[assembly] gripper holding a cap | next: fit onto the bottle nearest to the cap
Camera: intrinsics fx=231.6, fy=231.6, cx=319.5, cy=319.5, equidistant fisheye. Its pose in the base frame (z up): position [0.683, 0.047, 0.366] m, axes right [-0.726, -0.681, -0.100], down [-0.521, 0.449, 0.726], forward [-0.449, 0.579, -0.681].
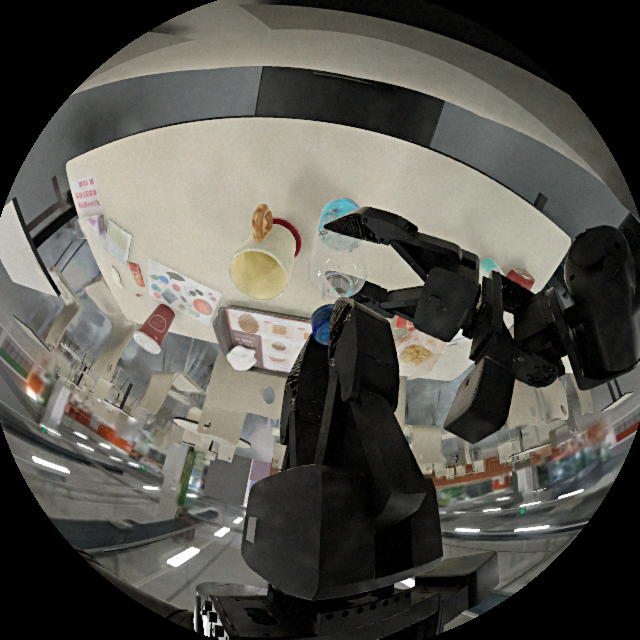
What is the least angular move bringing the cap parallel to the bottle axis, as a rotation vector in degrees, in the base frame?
[-10, 7, 0]
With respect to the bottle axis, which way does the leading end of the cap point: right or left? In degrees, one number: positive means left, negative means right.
12
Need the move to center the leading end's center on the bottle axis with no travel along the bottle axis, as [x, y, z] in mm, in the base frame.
[-3.9, -0.6, 0.0]
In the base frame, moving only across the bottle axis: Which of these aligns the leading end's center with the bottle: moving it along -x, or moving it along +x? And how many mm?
3.9 mm -x
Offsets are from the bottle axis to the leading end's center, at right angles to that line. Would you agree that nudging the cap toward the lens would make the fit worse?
Yes
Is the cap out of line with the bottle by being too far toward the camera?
Yes
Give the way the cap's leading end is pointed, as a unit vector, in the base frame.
[0.13, 0.18, -0.98]
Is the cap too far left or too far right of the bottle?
left
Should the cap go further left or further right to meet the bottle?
right
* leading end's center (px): (329, 318)
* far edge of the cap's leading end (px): (329, 331)
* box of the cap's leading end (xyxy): [310, 303, 348, 331]
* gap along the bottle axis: 29.1 mm
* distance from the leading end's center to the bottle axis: 3.9 mm
